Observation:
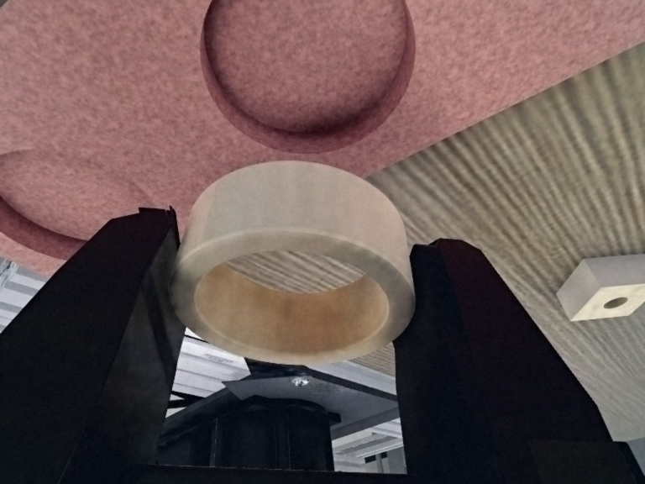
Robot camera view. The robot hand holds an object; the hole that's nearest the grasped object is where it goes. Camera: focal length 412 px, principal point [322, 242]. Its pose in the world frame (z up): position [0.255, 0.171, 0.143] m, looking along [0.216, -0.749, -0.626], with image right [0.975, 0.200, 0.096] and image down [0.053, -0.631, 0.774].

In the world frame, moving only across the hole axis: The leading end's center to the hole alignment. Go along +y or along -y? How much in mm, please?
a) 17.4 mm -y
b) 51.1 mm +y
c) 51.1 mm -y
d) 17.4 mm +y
d

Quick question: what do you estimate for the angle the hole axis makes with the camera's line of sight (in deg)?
28 degrees

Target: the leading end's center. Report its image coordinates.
[298, 244]

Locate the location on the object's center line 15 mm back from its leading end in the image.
[293, 313]

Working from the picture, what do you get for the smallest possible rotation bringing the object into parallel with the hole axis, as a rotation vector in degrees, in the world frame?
[1, 7, 0]

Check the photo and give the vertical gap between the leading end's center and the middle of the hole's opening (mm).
33.4 mm

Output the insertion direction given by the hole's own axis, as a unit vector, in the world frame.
[0.00, 0.00, -1.00]

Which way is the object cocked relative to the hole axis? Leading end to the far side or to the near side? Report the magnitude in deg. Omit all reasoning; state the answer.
far side, 2 degrees

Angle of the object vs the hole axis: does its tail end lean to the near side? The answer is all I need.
yes

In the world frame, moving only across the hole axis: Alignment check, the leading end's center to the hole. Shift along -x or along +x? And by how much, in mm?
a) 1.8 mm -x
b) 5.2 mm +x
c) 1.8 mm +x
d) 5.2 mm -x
c

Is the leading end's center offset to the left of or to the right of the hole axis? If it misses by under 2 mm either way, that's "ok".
left

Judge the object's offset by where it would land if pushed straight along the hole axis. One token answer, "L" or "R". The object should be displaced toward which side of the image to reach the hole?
R

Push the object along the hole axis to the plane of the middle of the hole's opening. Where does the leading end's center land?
[289, 136]

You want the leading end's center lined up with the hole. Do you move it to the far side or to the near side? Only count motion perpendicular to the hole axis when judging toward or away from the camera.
near side

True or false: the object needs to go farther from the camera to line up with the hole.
False

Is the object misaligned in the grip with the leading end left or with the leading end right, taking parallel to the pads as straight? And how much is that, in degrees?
0 degrees

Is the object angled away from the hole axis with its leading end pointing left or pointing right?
right

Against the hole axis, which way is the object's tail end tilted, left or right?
left

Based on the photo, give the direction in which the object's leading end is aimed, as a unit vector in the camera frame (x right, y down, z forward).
[0.02, -0.75, 0.66]

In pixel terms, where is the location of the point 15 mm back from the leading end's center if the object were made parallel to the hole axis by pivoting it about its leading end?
[303, 314]

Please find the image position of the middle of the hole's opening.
[310, 69]
